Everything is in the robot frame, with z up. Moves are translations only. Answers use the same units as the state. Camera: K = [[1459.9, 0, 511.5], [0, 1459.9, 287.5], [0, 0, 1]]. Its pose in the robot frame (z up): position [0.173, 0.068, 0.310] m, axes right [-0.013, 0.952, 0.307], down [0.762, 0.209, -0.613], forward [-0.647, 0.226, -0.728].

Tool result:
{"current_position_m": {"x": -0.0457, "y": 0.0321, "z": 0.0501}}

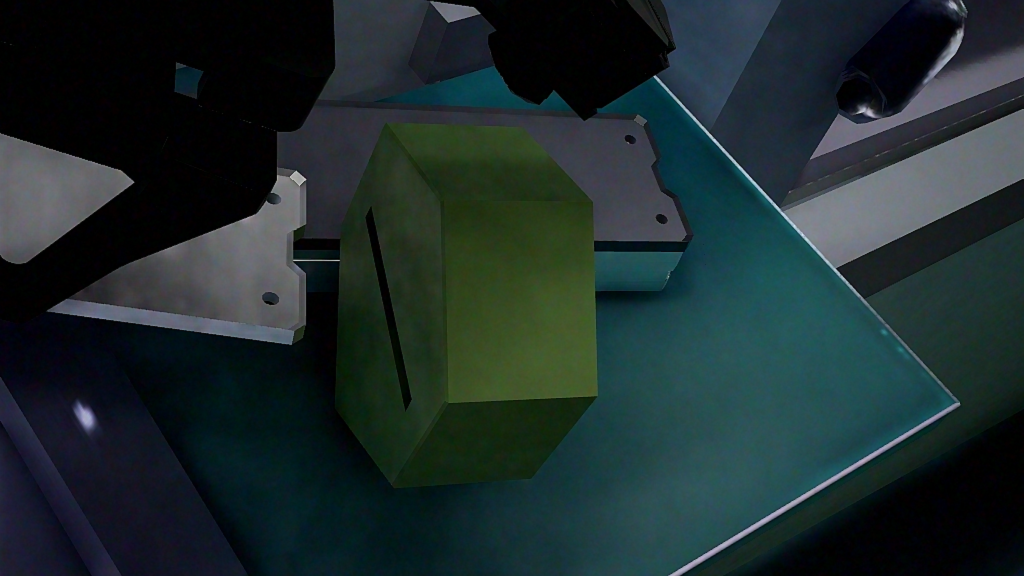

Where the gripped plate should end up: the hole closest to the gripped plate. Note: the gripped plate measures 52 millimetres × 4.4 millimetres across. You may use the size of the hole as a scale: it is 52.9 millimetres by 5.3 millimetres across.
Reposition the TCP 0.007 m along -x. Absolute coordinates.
{"x": -0.0527, "y": 0.0321, "z": 0.0501}
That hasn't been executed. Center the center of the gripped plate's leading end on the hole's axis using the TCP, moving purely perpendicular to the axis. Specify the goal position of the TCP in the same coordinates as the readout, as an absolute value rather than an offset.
{"x": -0.0317, "y": 0.0361, "z": 0.0496}
